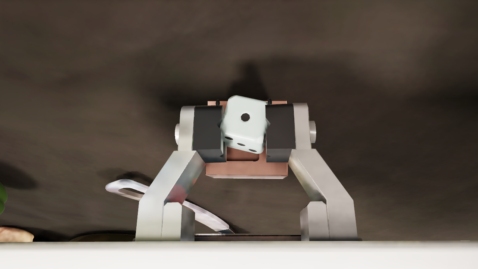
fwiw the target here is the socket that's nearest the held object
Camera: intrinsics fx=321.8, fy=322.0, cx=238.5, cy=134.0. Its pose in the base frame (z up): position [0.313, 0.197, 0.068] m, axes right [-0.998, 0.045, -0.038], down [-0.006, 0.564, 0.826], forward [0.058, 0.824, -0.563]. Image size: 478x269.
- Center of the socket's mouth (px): [239, 141]
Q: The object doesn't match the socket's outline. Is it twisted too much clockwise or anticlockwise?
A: clockwise
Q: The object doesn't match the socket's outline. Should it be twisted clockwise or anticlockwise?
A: anticlockwise
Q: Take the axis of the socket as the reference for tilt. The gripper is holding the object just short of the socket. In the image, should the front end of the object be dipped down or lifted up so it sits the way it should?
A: up
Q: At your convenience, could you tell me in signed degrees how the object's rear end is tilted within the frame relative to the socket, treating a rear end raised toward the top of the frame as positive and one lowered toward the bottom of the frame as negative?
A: +9°
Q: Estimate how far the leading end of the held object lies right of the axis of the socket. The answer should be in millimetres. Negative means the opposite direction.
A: +3.7
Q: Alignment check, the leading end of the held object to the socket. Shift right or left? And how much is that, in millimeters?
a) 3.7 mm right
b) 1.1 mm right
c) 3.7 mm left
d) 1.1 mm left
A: c
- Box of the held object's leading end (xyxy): [222, 110, 271, 156]
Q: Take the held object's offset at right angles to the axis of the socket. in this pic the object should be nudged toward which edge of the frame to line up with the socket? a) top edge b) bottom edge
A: b
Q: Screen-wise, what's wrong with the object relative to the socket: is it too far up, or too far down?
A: It's too far up on the screen.
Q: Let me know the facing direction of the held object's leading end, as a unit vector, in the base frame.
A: [-0.02, 0.97, -0.26]
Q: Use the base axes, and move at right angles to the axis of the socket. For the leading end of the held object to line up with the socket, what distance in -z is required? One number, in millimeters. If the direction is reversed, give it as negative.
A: -1.8
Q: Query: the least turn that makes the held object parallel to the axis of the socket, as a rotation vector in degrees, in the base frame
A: [-9, 0, -1]
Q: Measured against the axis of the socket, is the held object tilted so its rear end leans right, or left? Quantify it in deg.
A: 1° left
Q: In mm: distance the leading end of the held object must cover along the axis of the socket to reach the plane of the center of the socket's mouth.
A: Hard to tell when looking along the axis: about 8 to 22 mm. A look from the side would settle it.
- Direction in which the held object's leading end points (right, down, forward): [0.07, 0.33, 0.94]
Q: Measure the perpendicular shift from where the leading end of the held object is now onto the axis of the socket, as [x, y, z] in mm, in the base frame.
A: [3.7, 0.8, 1.8]
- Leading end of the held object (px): [247, 132]
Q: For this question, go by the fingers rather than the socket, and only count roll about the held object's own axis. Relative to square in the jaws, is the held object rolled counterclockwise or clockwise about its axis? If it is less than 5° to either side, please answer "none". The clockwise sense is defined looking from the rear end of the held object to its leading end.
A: Clockwise
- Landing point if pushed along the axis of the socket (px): [248, 137]
